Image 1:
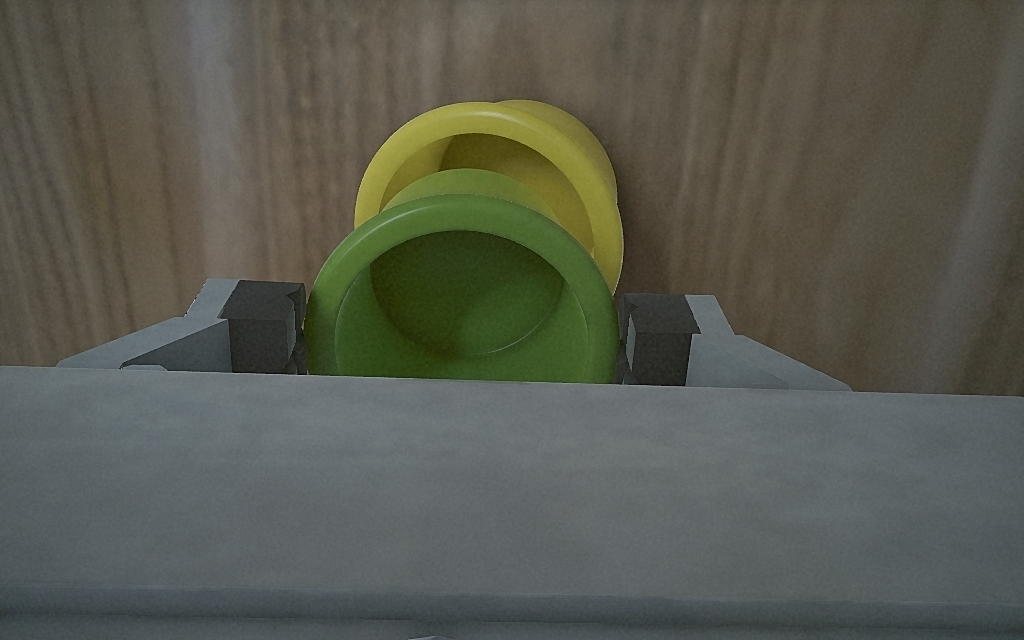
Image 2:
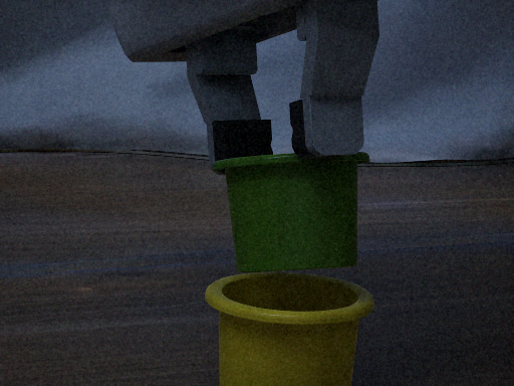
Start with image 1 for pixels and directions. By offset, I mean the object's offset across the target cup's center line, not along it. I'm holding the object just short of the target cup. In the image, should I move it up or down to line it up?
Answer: up
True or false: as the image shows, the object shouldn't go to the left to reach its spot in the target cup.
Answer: True
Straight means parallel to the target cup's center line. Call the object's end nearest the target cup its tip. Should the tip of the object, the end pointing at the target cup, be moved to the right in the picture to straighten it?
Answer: Yes
